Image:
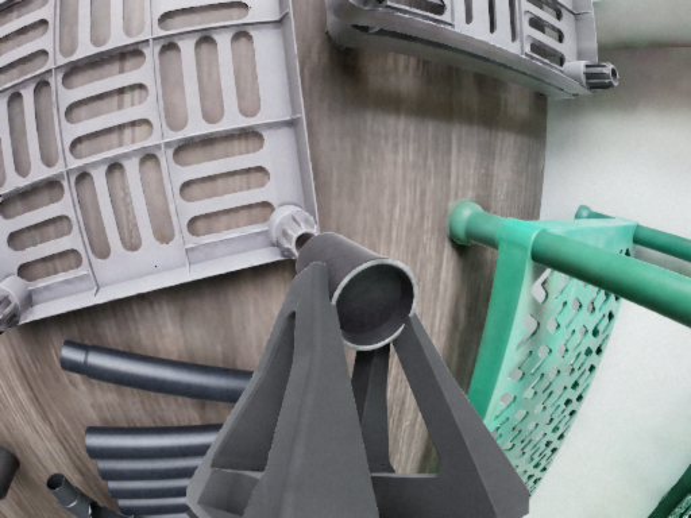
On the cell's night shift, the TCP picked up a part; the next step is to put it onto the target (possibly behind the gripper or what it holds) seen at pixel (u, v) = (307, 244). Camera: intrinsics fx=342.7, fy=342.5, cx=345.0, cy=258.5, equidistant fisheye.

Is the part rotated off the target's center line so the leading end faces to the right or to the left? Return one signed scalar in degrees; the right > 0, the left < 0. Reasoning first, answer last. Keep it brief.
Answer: Leading end at [324, 261]
30 mm back along its center line: [360, 293]
If it were straight, that would be at [356, 291]
The difference has a component of 4.5 px to the right
At about 3.18 px/mm, that's 4.5 / 3.18 = 1.4 mm
Its back end leans asin(1.4 / 30) = 3° that way, so its leading end points to the left
So: -3
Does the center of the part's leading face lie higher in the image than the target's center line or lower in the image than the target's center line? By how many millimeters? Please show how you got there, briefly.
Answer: Leading end at [324, 261], target at [307, 244]
Gap along the axis ≈ 31.7 mm
Pushed straight on, it lands at [303, 240]
Its miss has a component of 4.4 px toward the top of the picture
Scale that way ≈ 2.12 px/mm
Offset = 4.4 / 2.12 = 2.1 mm
So: 2.1 mm higher
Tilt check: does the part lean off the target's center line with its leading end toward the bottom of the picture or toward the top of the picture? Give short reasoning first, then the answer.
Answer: Leading end at [324, 261]
30 mm back along its center line: [360, 293]
If it were straight, that would be at [356, 291]
The difference has a component of 2.5 px toward the bottom of the picture
At about 3.13 px/mm, that's 2.5 / 3.13 = 0.8 mm
Its back end leans asin(0.8 / 30) = 2° that way, so its leading end points toward the top of the picture
So: Up
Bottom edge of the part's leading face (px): [324, 289]
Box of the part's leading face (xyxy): [295, 231, 352, 289]
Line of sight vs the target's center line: 21°
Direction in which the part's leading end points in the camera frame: [-0.41, -0.31, 0.86]
